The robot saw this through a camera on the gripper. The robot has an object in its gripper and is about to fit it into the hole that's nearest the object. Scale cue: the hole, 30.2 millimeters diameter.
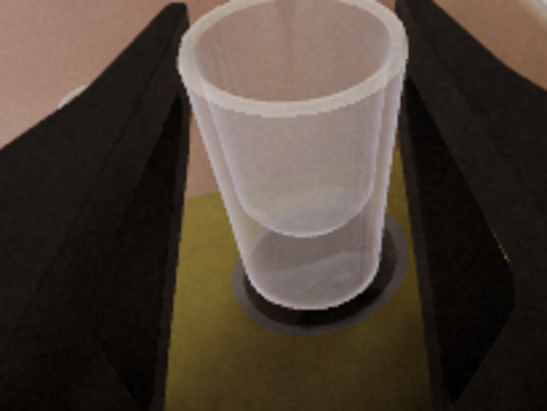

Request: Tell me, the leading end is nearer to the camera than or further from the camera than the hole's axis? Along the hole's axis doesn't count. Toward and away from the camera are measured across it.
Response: nearer
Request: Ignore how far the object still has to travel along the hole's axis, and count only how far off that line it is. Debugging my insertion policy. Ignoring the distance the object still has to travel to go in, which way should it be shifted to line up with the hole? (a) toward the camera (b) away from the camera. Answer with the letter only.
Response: b
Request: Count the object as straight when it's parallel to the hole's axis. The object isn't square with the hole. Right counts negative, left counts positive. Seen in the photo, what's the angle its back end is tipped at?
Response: -11°
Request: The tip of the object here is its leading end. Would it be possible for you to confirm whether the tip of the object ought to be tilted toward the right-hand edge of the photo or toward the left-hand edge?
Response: It ought to be tilted toward the right-hand edge.
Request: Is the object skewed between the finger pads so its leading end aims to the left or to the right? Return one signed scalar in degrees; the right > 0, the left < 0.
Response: 4
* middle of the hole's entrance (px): [319, 264]
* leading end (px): [312, 261]
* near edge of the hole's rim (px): [344, 319]
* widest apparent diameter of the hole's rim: 157 px
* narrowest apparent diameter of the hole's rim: 112 px
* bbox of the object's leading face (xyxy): [245, 216, 379, 312]
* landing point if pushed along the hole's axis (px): [319, 278]
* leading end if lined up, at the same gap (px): [311, 247]
